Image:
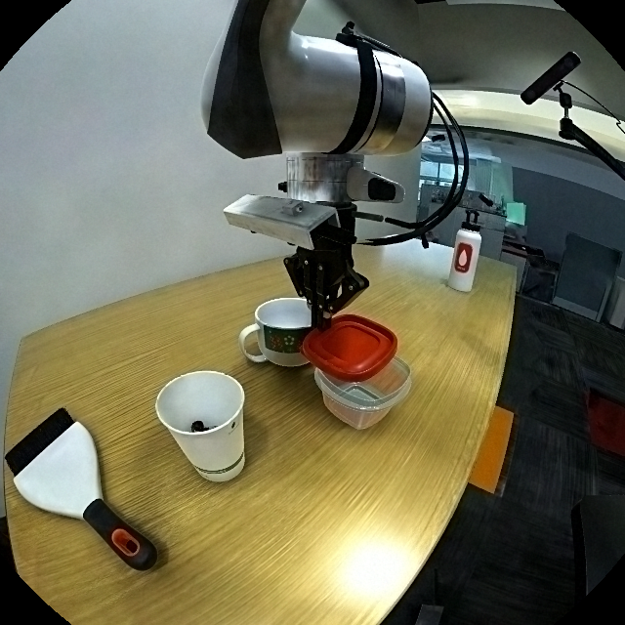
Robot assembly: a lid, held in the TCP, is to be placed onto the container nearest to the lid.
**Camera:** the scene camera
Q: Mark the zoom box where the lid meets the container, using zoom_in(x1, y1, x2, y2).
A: zoom_in(240, 260, 430, 450)
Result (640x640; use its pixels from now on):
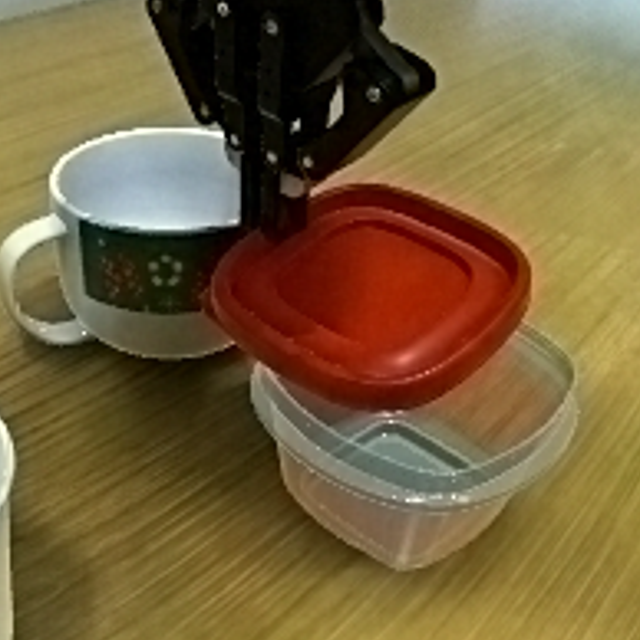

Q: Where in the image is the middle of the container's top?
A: [424, 362]

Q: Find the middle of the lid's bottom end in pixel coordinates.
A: [367, 294]

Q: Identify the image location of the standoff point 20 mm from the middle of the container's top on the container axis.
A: [431, 319]

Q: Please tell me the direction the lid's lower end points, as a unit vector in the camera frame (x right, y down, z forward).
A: [0.07, 0.84, 0.55]

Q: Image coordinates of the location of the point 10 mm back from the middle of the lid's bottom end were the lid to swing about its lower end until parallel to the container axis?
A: [369, 273]

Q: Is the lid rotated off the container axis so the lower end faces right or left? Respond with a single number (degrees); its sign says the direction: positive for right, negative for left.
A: 4

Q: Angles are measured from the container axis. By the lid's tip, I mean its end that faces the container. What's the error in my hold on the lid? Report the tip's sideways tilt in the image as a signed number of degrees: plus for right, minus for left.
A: 4°

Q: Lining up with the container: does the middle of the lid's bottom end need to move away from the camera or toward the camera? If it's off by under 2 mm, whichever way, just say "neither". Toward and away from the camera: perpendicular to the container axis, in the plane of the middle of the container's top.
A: Toward

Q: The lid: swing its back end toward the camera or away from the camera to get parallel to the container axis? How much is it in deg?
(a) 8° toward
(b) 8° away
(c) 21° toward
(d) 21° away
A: b

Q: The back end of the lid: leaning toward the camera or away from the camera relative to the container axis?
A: Toward
